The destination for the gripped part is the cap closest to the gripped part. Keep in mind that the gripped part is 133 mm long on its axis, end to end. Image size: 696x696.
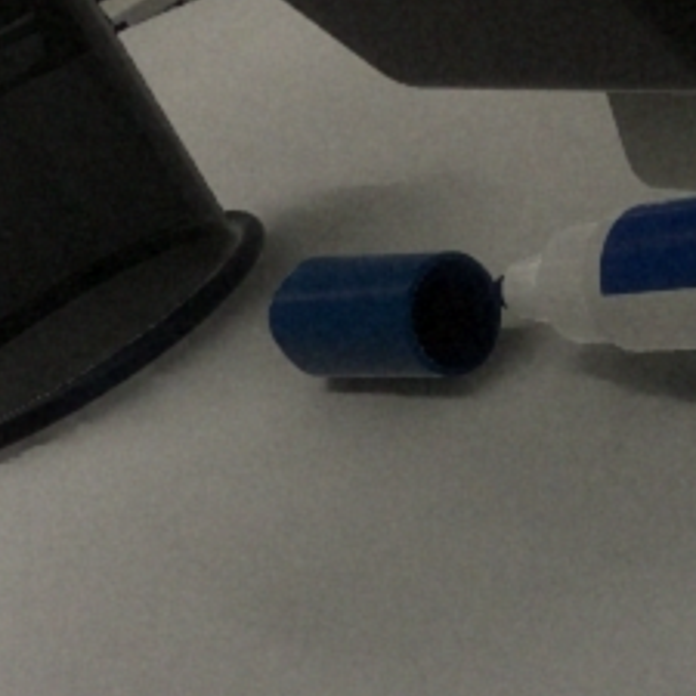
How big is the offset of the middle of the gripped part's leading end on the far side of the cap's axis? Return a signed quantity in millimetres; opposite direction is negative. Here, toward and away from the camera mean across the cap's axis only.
-1.1
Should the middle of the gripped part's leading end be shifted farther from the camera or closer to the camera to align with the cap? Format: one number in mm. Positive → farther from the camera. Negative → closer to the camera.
1.1
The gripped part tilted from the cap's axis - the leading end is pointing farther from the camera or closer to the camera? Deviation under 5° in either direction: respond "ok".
ok
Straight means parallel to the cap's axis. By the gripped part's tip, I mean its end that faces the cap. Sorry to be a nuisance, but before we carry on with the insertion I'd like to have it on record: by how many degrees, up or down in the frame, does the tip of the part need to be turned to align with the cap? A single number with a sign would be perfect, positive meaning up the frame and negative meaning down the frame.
+2°
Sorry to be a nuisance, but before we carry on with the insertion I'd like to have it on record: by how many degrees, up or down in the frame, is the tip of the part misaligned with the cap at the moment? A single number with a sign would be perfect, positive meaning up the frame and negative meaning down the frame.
-2°
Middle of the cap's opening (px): [455, 314]
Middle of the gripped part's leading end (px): [492, 292]
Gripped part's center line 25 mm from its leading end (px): [639, 278]
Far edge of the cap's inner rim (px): [496, 312]
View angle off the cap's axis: 39°
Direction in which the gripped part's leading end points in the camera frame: [-0.60, -0.02, 0.80]
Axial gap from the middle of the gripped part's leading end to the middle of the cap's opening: 8.8 mm
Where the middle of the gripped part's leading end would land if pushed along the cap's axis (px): [447, 294]
